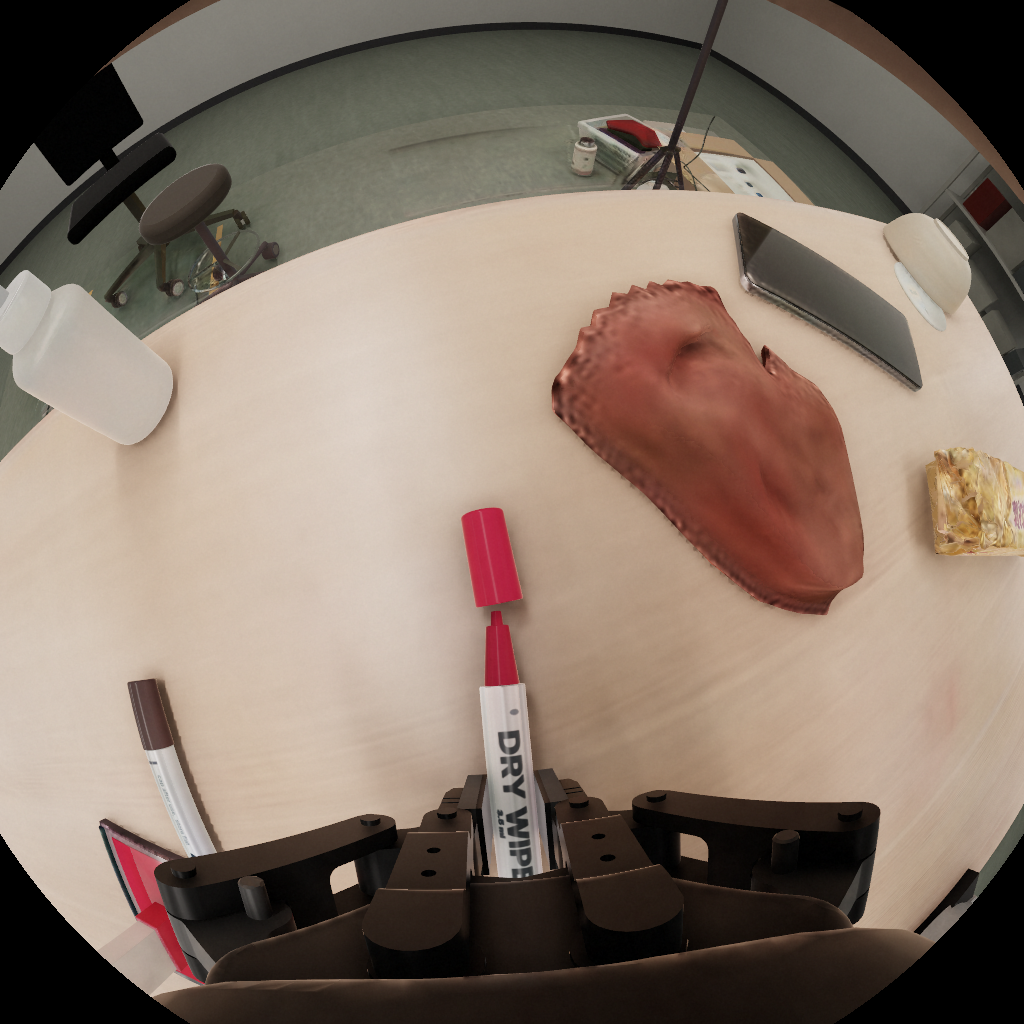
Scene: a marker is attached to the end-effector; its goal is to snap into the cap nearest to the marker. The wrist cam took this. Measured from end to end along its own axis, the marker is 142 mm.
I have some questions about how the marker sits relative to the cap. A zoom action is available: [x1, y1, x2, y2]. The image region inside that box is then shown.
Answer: [440, 560, 570, 690]
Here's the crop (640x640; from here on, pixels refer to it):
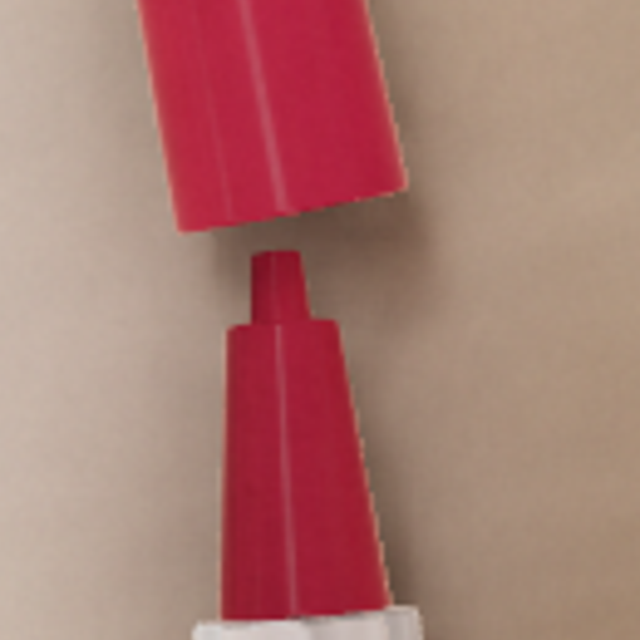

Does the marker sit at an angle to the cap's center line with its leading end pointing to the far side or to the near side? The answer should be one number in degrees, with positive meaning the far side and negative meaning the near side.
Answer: 10

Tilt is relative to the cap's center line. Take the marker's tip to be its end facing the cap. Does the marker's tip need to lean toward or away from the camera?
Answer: It needs to lean toward the camera.

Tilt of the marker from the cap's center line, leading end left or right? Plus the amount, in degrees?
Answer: 7 degrees right

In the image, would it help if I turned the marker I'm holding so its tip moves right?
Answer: No

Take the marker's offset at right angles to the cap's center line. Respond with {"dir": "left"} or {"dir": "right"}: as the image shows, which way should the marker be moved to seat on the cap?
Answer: {"dir": "right"}

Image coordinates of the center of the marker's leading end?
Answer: (275, 253)

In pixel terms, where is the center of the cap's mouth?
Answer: (293, 212)

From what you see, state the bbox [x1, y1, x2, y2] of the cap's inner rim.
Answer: [193, 192, 393, 232]

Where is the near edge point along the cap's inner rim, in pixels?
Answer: (294, 213)

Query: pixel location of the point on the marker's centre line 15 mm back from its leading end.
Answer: (292, 465)

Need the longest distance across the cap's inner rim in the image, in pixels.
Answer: 203

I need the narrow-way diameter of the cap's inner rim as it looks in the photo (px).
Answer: 3

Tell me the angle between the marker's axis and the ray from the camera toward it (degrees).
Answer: 82

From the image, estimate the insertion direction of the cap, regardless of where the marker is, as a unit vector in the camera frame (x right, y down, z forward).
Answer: [-0.20, -0.96, 0.19]

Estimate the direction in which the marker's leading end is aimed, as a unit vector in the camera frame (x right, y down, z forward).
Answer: [-0.09, -0.93, 0.37]

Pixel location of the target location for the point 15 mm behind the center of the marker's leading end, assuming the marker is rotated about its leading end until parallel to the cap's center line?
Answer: (318, 459)

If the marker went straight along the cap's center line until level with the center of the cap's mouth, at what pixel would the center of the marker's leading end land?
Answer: (267, 217)

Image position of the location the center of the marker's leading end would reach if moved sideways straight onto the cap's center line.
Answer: (300, 248)

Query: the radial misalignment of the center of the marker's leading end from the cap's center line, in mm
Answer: 2
